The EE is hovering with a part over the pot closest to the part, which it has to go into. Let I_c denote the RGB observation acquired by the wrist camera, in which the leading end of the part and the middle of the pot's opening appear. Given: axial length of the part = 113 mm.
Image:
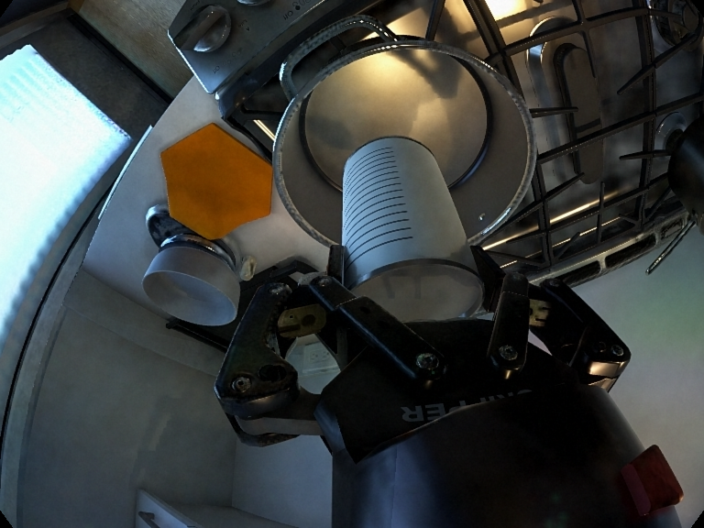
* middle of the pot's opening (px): (411, 180)
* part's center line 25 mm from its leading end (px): (395, 198)
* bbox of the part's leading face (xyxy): [342, 134, 439, 214]
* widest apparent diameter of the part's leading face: 97 px
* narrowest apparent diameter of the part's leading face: 79 px
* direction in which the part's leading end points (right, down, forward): [-0.01, -0.78, 0.63]
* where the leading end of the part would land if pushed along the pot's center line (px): (390, 171)

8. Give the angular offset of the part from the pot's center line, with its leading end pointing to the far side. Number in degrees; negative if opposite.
1

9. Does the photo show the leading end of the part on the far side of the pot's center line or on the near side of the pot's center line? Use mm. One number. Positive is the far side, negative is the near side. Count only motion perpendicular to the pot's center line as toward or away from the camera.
-11.7

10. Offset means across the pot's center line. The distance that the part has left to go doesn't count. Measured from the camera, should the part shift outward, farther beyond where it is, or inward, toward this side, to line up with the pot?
Outward

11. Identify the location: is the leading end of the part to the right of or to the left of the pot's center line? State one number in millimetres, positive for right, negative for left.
-14.9

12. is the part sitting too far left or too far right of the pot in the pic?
too far left
